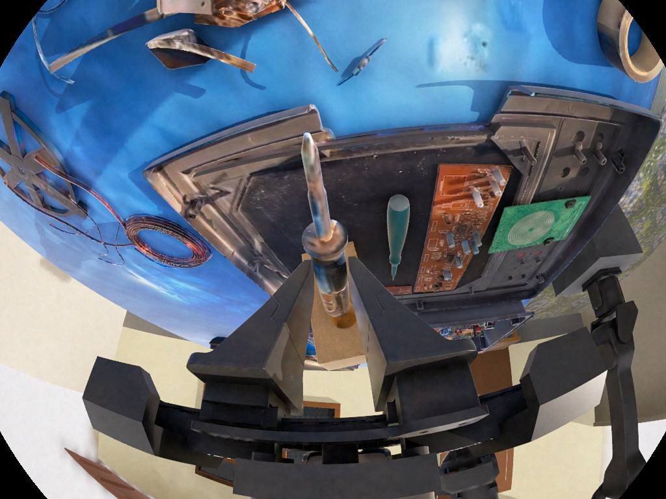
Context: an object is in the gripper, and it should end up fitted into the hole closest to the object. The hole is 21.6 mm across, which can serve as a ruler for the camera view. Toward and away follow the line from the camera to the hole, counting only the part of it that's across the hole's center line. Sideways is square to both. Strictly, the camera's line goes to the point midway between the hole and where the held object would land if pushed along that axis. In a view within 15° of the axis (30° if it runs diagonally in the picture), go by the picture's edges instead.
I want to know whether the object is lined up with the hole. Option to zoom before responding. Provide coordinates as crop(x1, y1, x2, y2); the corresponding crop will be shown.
crop(280, 240, 380, 340)
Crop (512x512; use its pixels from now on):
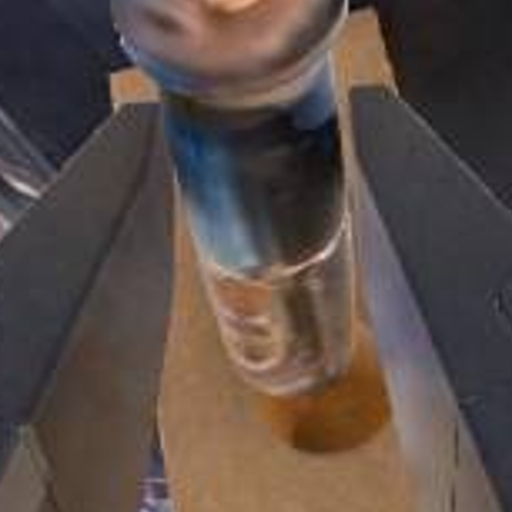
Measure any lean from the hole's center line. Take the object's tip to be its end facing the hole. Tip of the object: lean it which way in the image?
Right
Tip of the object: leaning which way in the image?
Left
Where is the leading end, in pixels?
x=292, y=342
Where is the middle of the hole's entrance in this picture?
x=327, y=384
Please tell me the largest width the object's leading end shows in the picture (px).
128
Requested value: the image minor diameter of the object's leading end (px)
116
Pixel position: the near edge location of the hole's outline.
x=357, y=447
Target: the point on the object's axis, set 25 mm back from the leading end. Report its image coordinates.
x=278, y=265
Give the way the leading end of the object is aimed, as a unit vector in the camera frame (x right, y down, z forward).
[0.08, 0.56, 0.83]
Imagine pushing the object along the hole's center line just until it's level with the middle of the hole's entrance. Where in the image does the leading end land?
x=314, y=386
